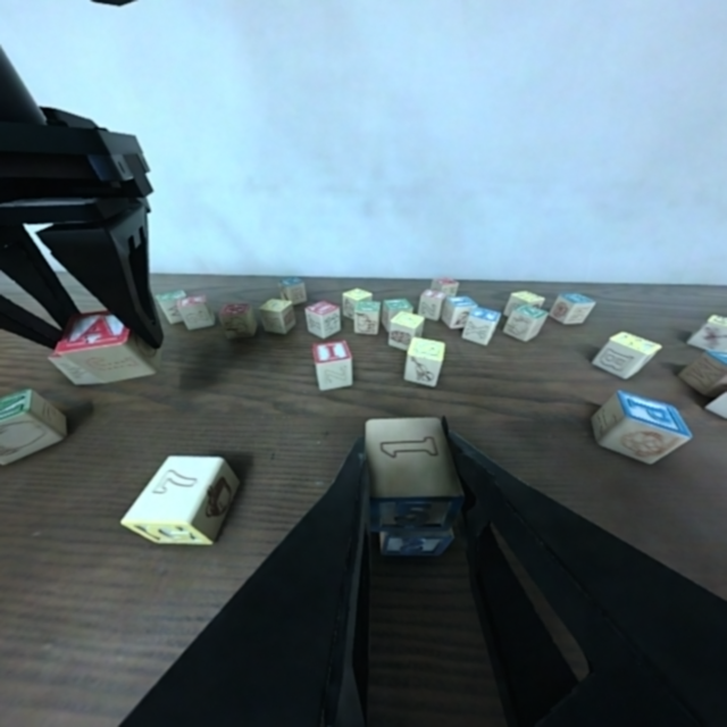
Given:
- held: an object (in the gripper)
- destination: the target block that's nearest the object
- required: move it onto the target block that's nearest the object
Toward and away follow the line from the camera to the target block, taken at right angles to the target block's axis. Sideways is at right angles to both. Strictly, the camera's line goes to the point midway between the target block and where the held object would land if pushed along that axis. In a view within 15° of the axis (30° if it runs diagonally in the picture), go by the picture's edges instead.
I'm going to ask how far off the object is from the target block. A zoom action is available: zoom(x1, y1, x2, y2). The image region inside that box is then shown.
zoom(310, 400, 490, 580)
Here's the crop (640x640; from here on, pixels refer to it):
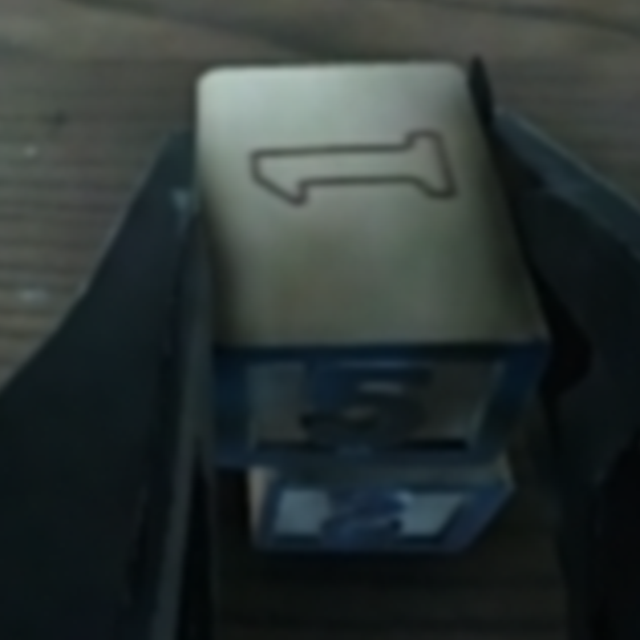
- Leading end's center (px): (336, 321)
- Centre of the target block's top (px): (371, 345)
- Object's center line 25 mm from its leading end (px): (347, 210)
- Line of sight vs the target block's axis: 24°
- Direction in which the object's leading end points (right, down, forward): [0.06, 0.80, 0.60]
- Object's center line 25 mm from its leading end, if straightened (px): (366, 214)
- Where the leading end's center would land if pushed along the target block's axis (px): (325, 359)

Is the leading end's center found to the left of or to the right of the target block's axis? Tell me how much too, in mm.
Left, 4.8 mm

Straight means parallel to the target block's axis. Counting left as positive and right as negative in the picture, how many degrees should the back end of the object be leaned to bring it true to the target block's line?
-4°

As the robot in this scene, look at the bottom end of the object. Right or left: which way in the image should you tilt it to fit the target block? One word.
left

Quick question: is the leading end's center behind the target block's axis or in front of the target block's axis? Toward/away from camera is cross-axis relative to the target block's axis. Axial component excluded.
In front

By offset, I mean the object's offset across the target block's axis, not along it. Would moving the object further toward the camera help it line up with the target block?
No

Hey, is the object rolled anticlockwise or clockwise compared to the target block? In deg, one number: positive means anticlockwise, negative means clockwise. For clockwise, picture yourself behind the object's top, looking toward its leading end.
0
